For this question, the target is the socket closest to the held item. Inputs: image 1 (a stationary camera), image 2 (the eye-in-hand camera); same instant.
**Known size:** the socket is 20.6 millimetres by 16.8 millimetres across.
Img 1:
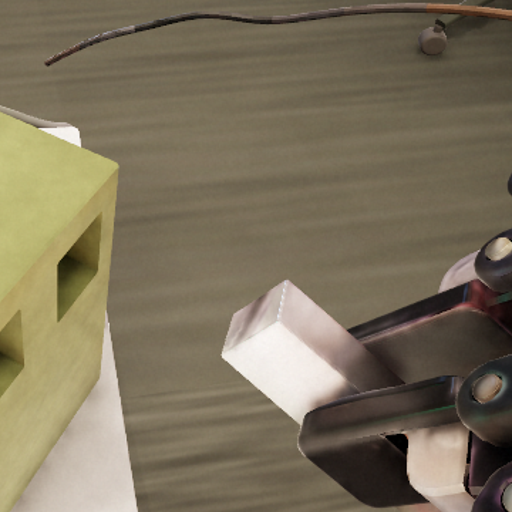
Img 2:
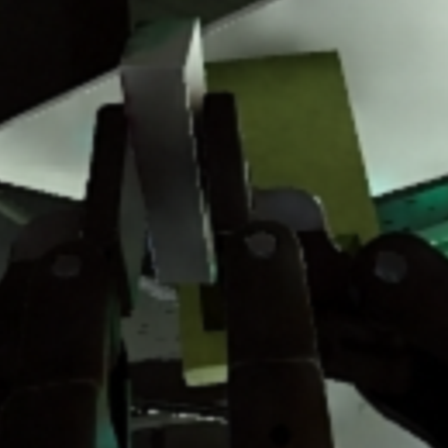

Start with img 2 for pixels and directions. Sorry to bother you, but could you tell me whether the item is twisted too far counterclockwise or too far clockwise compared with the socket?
Clockwise

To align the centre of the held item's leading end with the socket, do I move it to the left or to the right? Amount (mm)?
10.0 mm right

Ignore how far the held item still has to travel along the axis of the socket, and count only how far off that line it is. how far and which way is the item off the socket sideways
10.0 mm left

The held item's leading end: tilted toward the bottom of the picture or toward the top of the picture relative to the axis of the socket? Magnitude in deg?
28 degrees down

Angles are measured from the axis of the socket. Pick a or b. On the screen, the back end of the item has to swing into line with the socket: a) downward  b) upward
a

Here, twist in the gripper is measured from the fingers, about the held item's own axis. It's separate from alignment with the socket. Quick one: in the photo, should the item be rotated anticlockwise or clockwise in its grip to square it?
It should be rotated anticlockwise in its grip.

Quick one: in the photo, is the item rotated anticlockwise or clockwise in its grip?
It's rotated clockwise in its grip.

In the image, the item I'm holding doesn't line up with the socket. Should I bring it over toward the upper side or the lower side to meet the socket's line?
lower

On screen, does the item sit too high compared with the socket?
Yes

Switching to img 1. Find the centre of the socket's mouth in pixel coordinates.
(79, 268)

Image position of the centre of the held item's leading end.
(252, 316)

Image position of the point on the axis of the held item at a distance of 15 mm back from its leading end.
(307, 364)

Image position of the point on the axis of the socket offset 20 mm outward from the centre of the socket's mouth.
(164, 311)

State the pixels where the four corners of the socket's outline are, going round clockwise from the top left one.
(102, 209), (98, 271), (57, 324), (57, 263)

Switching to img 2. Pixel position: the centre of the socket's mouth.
(230, 286)

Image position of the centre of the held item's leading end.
(191, 253)

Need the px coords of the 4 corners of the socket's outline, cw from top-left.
(195, 249), (256, 243), (267, 325), (203, 332)

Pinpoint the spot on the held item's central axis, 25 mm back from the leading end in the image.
(178, 171)

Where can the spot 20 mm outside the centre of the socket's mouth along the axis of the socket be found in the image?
(232, 271)

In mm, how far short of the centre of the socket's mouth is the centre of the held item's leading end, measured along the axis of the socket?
35.1 mm

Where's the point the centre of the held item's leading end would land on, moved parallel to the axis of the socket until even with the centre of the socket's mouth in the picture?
(193, 283)

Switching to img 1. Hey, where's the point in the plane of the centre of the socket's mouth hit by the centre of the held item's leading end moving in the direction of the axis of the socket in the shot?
(103, 243)

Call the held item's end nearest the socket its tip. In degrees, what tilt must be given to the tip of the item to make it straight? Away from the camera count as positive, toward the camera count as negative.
+26°

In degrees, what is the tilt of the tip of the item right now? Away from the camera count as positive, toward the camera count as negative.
-26°
